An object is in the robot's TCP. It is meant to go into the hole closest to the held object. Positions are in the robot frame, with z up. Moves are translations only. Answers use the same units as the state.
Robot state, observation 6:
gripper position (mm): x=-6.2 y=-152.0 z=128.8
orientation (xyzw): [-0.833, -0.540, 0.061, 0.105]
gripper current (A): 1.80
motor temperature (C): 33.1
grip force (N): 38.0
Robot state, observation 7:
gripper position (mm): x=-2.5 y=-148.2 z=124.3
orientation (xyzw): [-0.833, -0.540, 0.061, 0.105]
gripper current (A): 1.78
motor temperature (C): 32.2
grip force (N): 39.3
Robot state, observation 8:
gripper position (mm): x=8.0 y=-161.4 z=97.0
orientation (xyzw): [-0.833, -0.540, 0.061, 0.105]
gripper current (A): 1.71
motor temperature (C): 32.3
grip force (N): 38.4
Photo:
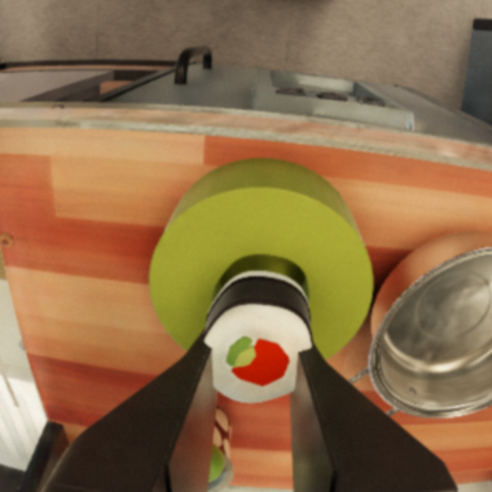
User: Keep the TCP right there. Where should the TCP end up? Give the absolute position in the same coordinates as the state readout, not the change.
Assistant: x=8.0 y=-161.4 z=97.0
